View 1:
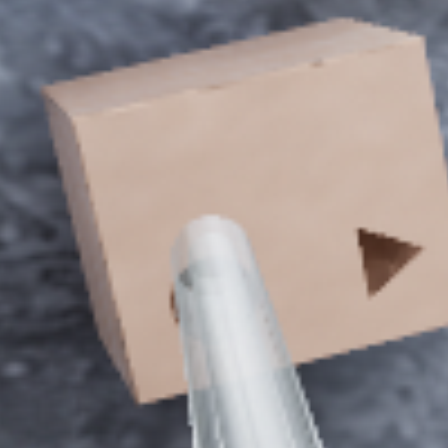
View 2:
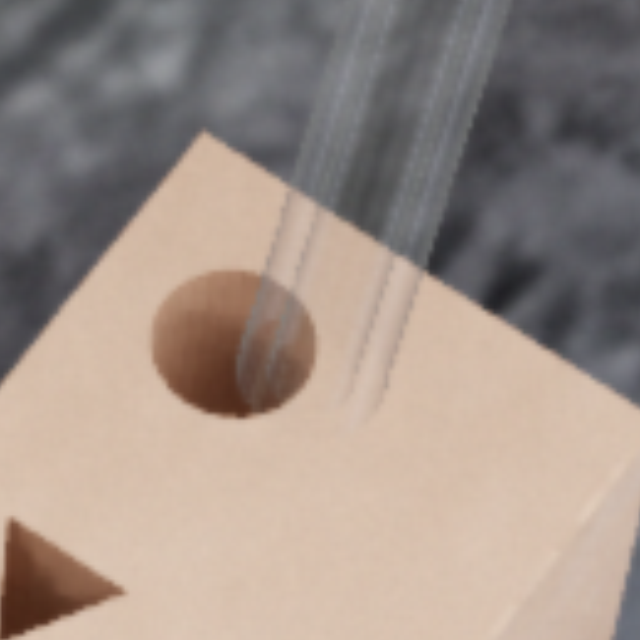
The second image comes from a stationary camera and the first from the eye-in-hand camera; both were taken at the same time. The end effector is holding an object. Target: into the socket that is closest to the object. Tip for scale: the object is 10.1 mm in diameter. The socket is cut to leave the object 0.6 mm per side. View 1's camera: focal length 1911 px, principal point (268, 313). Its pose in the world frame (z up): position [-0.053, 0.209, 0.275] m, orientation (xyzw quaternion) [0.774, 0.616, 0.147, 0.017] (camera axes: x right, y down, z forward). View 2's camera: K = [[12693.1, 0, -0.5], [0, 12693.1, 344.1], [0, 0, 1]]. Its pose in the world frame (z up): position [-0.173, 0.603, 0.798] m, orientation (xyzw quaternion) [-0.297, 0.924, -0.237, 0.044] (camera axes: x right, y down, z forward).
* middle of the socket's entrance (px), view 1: (214, 300)
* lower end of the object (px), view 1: (211, 256)
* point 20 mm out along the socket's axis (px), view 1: (245, 334)
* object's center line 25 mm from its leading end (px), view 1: (221, 298)
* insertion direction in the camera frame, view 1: [-0.21, -0.21, 0.96]
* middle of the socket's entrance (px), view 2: (233, 343)
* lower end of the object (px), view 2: (310, 377)
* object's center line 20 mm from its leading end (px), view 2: (362, 212)
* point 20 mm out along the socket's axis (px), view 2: (256, 202)
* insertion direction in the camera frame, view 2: [-0.06, 0.46, 0.88]
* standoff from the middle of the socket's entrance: 2.9 mm
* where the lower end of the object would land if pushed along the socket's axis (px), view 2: (306, 396)
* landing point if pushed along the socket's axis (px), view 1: (207, 252)
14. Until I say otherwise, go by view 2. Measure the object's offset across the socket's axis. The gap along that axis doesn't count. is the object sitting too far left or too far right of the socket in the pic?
too far right
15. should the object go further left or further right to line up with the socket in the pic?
further left
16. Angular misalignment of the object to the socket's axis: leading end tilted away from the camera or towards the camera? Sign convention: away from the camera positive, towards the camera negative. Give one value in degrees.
-6
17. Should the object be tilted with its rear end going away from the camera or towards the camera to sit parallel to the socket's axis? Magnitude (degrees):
6° towards
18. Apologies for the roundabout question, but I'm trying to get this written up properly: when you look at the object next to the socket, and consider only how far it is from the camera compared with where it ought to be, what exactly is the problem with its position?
It's too close to the camera
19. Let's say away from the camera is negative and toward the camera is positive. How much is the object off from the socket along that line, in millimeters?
+3.1 mm
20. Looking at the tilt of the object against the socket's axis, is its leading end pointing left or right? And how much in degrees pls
4° left
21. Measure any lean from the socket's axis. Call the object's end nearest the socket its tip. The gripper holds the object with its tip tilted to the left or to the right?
The tip is tilted to the left.
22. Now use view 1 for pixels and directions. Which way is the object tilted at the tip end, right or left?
Right
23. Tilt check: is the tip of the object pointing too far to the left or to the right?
right
